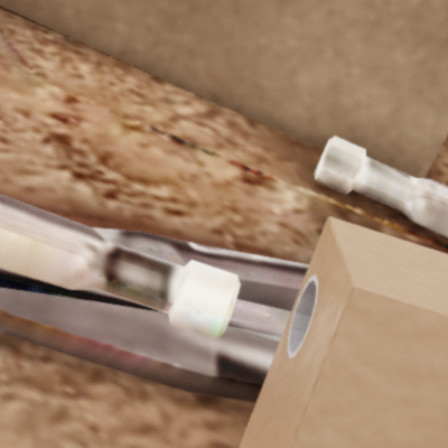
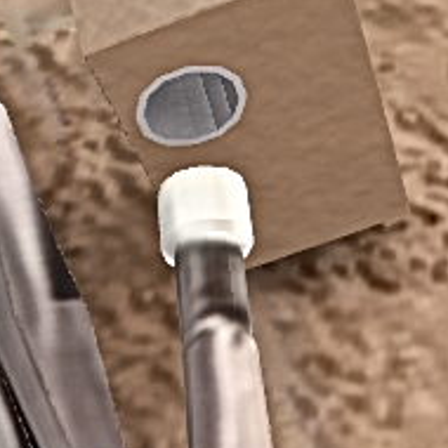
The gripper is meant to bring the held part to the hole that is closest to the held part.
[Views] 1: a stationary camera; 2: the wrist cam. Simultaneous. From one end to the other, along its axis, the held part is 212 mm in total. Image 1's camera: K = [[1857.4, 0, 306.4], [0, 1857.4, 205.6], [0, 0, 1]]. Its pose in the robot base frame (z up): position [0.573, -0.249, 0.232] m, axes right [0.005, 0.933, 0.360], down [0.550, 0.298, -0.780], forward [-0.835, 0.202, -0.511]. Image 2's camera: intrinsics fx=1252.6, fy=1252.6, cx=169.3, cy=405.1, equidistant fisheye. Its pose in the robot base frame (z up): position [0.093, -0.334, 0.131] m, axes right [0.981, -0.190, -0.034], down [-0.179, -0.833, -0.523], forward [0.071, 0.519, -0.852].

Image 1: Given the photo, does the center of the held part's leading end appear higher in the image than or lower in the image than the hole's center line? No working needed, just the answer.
Lower
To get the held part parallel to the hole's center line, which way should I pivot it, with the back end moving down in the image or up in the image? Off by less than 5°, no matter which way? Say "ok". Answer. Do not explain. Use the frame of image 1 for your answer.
ok
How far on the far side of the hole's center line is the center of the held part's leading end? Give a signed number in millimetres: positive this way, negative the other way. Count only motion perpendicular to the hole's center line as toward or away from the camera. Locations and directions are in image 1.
+5.2
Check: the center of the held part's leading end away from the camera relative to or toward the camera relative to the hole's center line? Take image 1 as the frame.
Away
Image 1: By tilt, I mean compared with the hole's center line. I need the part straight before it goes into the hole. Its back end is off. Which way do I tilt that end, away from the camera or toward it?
Toward the camera.
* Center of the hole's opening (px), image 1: (302, 316)
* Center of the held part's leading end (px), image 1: (232, 308)
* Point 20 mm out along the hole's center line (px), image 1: (239, 297)
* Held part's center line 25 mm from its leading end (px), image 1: (152, 282)
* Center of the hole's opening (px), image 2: (191, 106)
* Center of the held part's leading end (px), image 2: (201, 188)
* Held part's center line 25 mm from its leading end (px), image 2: (211, 279)
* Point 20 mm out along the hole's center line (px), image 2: (209, 168)
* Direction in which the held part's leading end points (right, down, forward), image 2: [-0.07, -0.88, 0.48]
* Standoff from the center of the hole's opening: 20.0 mm
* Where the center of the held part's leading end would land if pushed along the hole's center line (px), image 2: (183, 126)
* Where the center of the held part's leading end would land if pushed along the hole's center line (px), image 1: (295, 328)
